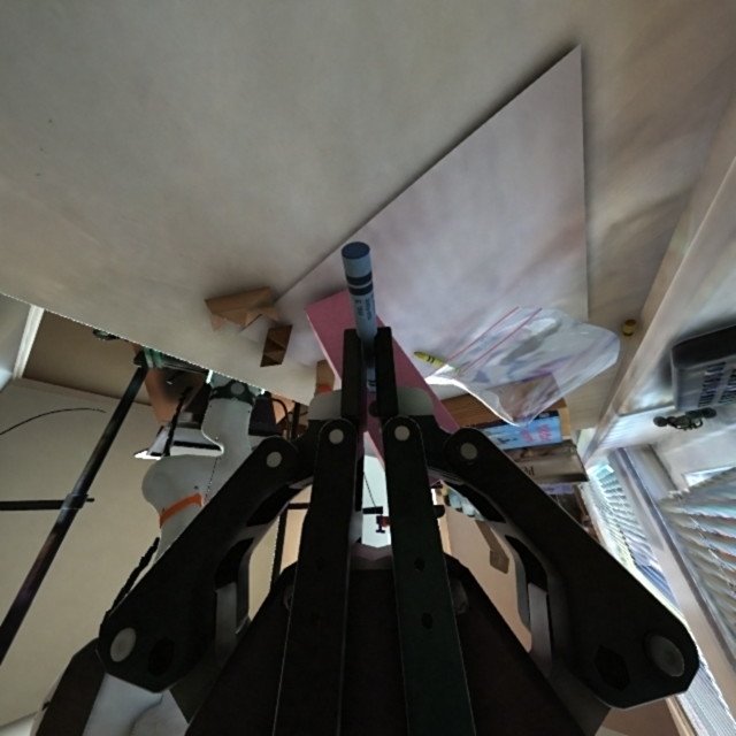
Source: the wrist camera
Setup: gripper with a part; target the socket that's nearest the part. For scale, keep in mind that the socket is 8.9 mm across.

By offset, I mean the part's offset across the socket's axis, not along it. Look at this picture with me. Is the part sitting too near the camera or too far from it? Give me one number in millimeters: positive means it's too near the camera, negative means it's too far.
-7.2 mm
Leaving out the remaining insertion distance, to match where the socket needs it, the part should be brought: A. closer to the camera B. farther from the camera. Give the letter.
A
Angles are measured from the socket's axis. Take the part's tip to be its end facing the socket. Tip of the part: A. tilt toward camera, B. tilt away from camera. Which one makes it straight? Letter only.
B
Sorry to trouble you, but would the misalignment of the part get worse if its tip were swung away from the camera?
No
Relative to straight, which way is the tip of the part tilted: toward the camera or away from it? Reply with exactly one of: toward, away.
toward
